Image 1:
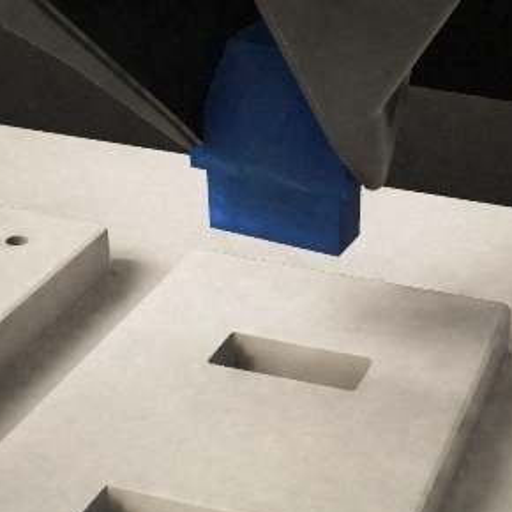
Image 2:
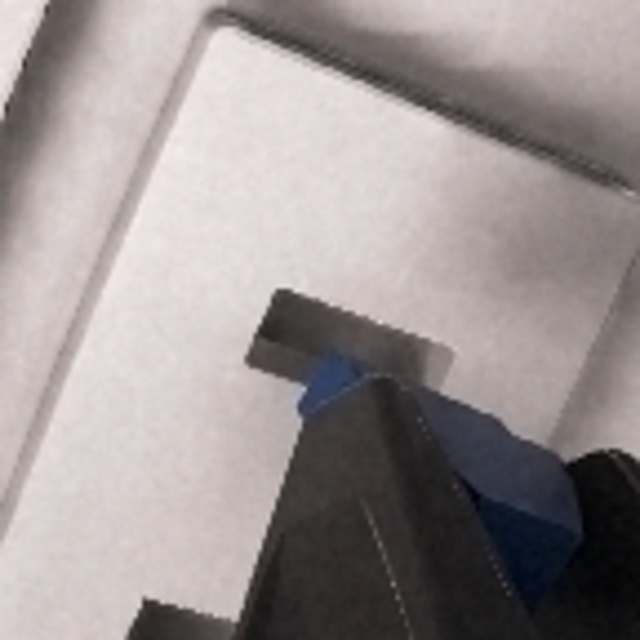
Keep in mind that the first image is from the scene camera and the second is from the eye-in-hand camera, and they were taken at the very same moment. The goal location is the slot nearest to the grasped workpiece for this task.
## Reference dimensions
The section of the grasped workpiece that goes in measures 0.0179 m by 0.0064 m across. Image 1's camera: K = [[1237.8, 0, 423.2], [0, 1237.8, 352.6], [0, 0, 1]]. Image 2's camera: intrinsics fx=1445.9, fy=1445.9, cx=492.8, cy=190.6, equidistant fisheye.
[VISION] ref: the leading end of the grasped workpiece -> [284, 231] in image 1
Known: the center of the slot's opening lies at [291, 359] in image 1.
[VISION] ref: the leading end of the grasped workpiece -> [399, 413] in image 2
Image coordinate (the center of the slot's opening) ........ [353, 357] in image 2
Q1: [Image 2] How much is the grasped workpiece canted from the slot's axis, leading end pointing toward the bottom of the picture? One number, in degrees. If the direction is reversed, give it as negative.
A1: -2.3
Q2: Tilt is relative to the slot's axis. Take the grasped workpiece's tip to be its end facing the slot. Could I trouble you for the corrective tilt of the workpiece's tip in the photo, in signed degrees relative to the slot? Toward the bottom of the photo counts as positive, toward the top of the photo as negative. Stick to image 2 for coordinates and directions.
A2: +2.3°
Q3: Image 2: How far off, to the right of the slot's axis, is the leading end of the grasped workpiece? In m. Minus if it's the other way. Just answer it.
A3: -0.0005
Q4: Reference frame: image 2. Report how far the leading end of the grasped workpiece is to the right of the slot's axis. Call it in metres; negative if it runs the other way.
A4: -0.0005
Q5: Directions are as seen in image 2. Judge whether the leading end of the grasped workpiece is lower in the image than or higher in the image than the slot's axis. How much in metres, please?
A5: 0.0016 m higher
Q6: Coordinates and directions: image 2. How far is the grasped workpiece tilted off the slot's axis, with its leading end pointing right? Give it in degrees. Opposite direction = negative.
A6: +0.1
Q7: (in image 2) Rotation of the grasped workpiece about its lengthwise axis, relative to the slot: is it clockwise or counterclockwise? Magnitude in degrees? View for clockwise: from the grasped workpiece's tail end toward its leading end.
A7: 4.8 deg clockwise
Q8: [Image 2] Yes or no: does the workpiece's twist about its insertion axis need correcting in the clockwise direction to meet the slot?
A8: No
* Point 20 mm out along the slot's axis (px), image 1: [289, 223]
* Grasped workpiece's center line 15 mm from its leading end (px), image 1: [283, 119]
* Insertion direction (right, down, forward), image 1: [-0.05, 0.85, 0.53]
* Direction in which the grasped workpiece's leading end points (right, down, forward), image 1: [-0.05, 0.83, 0.56]
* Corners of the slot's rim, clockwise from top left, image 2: [276, 285], [460, 350], [426, 423], [243, 364]
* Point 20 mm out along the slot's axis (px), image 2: [412, 438]
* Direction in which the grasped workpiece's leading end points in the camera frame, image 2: [-0.34, -0.29, 0.90]
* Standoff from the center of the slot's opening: 0.0181 m
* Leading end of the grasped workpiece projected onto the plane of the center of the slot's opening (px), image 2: [348, 342]
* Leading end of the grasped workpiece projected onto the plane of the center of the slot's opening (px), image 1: [286, 353]
